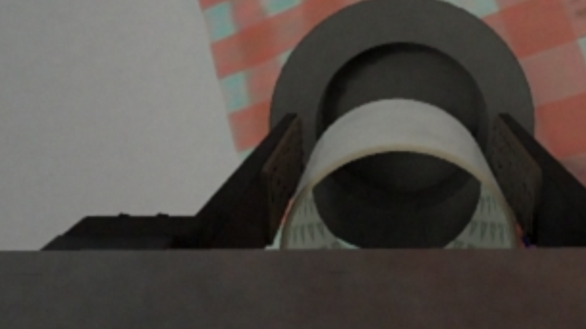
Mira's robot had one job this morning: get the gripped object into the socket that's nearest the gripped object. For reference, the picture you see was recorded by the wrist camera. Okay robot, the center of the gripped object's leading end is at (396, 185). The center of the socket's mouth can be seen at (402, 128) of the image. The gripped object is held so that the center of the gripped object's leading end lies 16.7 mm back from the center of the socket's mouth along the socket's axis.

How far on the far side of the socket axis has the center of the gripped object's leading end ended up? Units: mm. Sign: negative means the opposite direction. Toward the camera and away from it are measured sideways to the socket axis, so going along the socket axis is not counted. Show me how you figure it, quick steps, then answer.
Leading end at (396, 185), socket at (402, 128)
Gap along the axis ≈ 16.7 mm
Pushed straight in, it lands at (396, 169)
Its miss has a component of 41.0 px to the far side
Scale that way ≈ 2.01 px/mm
Offset = 41.0 / 2.01 = 20.4 mm
Answer: 20.4
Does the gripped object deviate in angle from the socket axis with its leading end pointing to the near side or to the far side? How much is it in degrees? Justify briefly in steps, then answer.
If it were straight, the gripped object would be seen about 25° from end-on
It's seen about 30° from end-on
Its tail end leans 30 - 25 = 5° to the far side, so its leading end points to the near side
Answer: 5° to the near side
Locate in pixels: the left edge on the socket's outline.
(315, 133)
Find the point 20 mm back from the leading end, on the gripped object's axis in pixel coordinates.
(397, 212)
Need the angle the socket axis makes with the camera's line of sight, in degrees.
18
